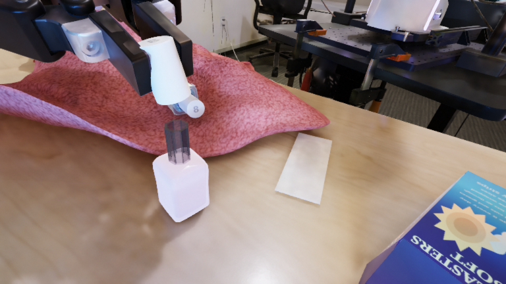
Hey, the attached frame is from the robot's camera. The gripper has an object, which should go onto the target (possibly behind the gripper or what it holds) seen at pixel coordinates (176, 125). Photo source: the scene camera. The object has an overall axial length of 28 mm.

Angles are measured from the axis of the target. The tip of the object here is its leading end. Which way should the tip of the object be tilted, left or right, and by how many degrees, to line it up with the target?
Left, 13 degrees
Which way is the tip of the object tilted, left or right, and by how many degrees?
Right, 13 degrees
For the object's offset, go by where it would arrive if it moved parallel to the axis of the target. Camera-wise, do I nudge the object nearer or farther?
farther
